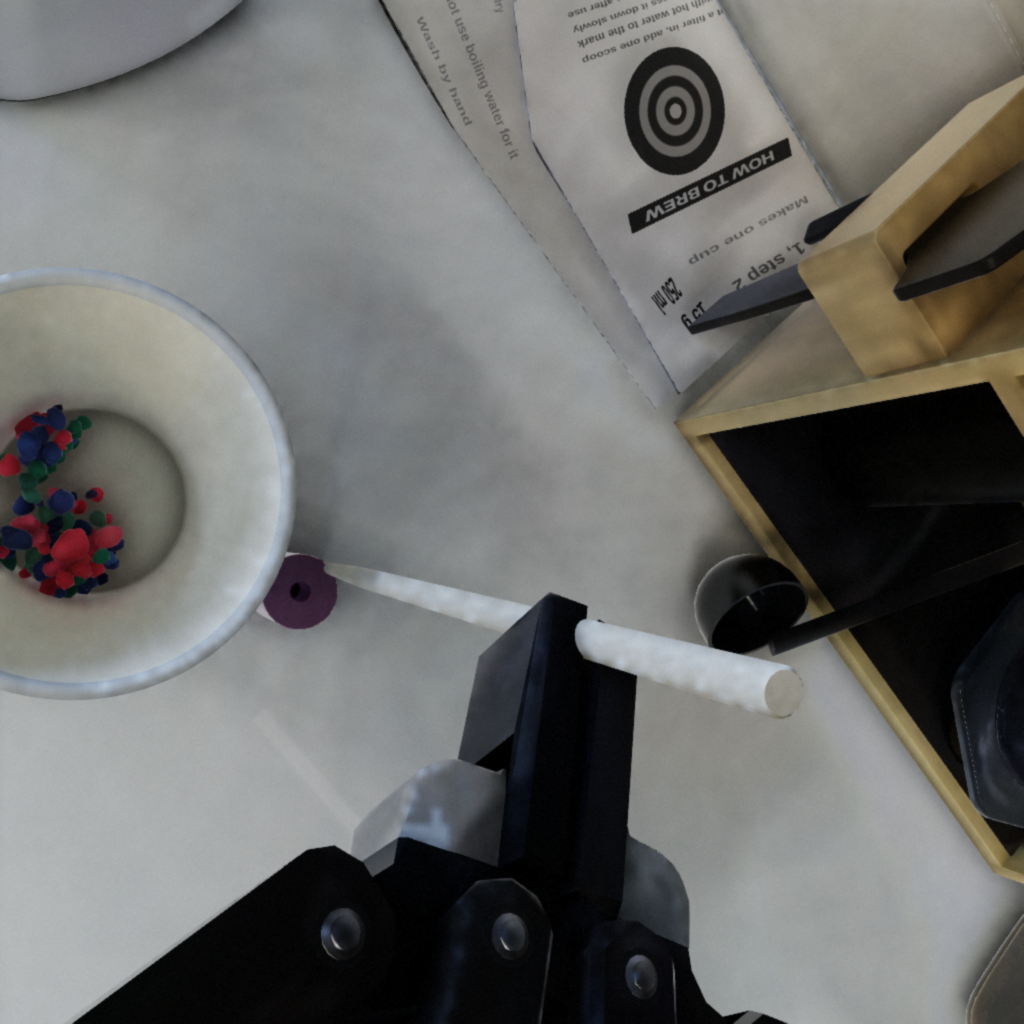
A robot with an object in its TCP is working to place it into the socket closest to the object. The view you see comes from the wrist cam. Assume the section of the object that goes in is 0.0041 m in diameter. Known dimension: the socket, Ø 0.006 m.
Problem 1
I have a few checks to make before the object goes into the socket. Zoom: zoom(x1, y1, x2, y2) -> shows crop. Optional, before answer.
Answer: zoom(270, 510, 390, 630)
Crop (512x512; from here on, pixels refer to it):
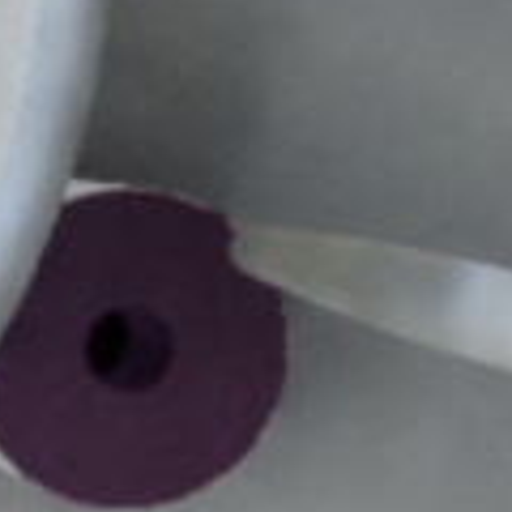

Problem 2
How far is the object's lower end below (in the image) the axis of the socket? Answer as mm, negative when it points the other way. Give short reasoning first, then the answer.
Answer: Leading end at (251, 249), socket at (130, 349)
Gap along the axis ≈ 6.3 mm
Pushed straight in, it lands at (233, 246)
Its miss has a component of 101.0 px toward the top of the picture
Scale that way ≈ 14.28 px/mm
Offset = 101.0 / 14.28 = 7.1 mm
=> -7.1

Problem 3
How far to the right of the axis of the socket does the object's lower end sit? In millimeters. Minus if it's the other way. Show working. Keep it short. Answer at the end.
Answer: Leading end at (251, 249), socket at (130, 349)
Gap along the axis ≈ 6.3 mm
Pushed straight in, it lands at (233, 246)
Its miss has a component of 102.7 px right
Scale that way ≈ 14.29 px/mm
Offset = 102.7 / 14.29 = 7.2 mm
=> 7.2

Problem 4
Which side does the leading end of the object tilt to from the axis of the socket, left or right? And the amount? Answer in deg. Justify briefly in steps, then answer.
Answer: Leading end at (251, 249)
50 mm back along its center line: (420, 295)
If it were straight, that would be at (426, 275)
The difference has a component of 5.9 px left
At about 16.84 px/mm, that's 5.9 / 16.84 = 0.4 mm
Its tail end leans asin(0.4 / 50) = 0° that way
=> 0 deg

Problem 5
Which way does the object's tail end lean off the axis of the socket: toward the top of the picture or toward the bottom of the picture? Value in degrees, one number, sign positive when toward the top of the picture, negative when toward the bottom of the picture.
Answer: -1

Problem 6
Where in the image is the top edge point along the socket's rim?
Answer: (130, 305)

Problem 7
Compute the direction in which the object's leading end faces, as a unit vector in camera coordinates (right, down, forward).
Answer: [-0.37, 0.00, 0.93]

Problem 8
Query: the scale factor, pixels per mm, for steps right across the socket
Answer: 14.4
